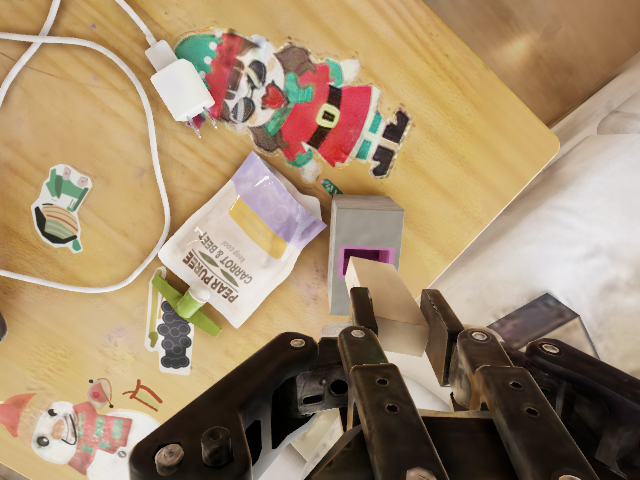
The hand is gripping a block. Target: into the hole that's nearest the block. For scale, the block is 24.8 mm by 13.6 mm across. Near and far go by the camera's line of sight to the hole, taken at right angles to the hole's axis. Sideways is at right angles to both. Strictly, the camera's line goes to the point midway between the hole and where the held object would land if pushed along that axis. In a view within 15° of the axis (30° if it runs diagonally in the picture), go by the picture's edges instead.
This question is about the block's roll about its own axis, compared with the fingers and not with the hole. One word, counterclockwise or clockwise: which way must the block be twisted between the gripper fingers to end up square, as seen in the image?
counterclockwise

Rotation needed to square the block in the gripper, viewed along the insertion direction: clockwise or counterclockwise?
Counterclockwise

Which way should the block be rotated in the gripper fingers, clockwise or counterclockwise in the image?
Counterclockwise

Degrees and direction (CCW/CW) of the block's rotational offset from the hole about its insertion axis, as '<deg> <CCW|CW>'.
10 CW

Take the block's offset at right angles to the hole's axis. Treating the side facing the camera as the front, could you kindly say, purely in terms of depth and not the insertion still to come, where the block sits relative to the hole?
In front of it

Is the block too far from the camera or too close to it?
Too close to the camera, by 6.5 mm.
